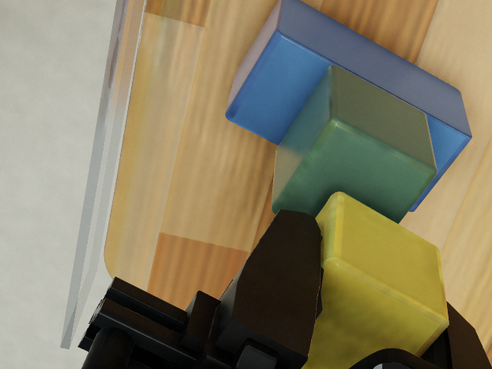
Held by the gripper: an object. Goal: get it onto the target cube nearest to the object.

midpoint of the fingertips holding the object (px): [348, 298]
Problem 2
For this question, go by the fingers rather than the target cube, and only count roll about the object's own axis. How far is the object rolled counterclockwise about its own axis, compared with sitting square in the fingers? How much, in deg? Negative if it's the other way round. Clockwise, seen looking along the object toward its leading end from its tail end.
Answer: -1
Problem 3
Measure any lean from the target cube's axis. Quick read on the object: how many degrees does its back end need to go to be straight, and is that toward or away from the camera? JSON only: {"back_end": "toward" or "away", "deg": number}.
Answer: {"back_end": "away", "deg": 5}
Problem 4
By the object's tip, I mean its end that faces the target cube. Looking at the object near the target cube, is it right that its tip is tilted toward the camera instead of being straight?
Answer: No
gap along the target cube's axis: 9.1 mm
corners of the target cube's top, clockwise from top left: [332, 117], [440, 173], [371, 262], [268, 214]
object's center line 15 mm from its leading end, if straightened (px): [356, 305]
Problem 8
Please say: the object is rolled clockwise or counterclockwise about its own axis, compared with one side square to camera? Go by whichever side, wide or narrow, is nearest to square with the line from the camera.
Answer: clockwise
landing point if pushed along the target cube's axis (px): [353, 240]
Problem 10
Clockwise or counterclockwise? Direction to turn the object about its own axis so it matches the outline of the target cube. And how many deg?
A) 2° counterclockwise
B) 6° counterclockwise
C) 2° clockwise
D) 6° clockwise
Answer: A
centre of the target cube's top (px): [353, 194]
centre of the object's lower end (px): [354, 263]
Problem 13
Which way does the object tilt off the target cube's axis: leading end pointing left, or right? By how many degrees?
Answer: 2° right
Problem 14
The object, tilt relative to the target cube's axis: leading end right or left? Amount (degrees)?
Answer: 2° right
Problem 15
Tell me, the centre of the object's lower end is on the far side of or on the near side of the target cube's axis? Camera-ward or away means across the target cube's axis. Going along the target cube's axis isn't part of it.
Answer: far side
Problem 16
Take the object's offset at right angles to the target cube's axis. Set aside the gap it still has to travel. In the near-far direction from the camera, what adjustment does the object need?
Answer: Move it nearer the camera.
